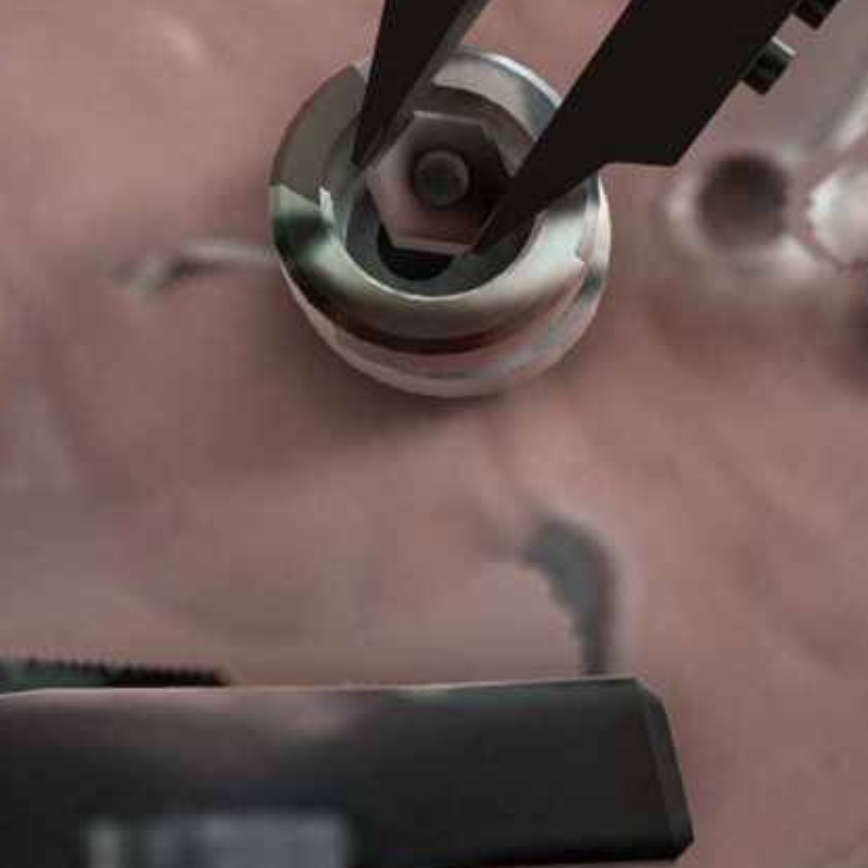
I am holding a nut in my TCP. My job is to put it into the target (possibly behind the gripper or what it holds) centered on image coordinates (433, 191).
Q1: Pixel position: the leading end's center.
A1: (436, 191)
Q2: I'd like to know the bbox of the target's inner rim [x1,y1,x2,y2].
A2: [323, 88, 544, 297]
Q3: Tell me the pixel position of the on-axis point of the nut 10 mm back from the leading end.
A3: (441, 176)
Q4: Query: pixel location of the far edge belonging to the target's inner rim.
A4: (429, 87)
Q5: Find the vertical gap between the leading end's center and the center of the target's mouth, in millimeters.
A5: 4.4 mm
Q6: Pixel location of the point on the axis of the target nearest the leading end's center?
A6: (432, 178)
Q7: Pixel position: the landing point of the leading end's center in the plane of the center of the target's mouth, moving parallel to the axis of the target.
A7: (437, 204)
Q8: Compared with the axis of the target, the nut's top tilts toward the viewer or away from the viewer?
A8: toward
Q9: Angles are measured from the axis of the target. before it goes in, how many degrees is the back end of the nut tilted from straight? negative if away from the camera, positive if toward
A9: +10°
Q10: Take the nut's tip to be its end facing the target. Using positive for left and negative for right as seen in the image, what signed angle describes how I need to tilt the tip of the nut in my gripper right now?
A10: -3°
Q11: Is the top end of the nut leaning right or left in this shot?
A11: Right.
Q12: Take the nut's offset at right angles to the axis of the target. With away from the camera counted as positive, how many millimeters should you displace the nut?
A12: 1.6 mm
